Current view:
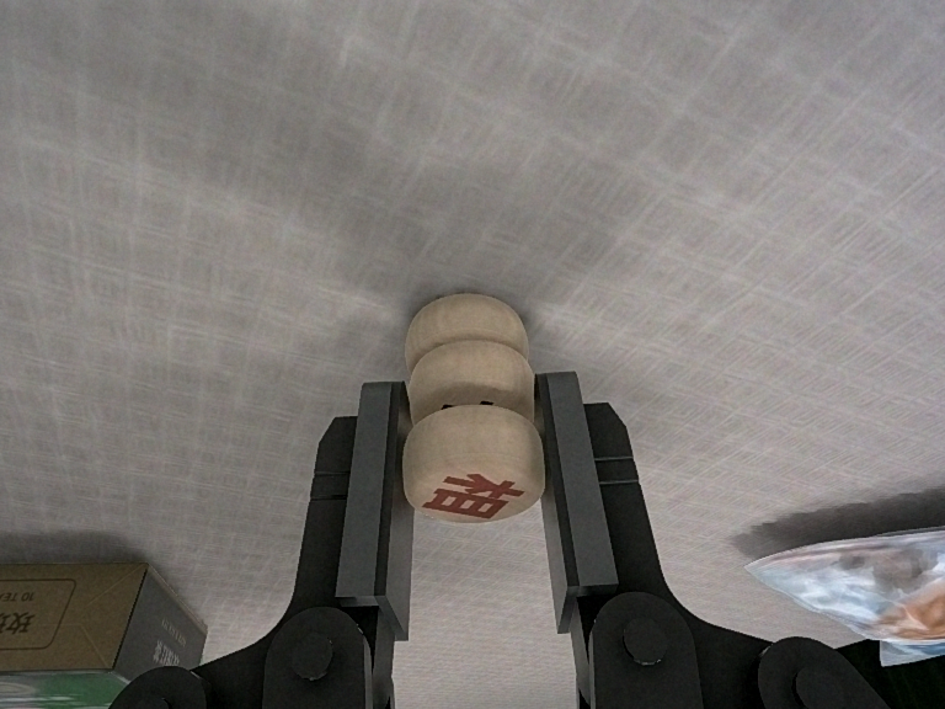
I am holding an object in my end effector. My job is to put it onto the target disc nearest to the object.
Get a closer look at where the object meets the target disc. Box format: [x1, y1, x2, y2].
[380, 320, 620, 560]
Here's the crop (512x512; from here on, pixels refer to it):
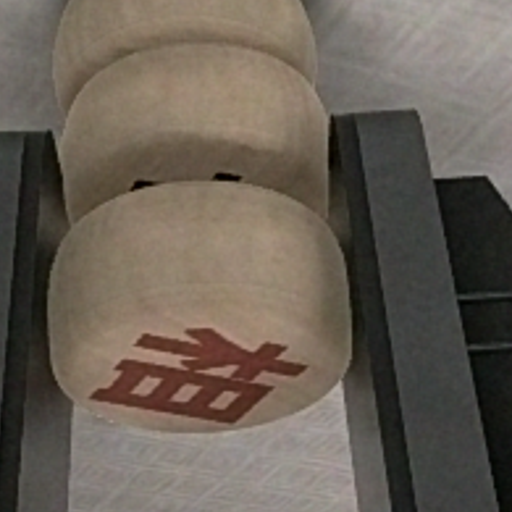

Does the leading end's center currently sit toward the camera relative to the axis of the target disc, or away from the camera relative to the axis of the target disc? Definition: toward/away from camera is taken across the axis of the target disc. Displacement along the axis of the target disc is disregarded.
Toward

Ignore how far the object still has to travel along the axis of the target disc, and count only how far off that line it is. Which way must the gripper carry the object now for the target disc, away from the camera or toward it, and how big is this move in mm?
Away from the camera, 2.5 mm.

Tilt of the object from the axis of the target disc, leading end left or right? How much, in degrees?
0°
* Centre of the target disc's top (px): (199, 217)
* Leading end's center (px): (197, 255)
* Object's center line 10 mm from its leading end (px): (202, 366)
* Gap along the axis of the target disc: 5.3 mm
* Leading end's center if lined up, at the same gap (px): (202, 270)
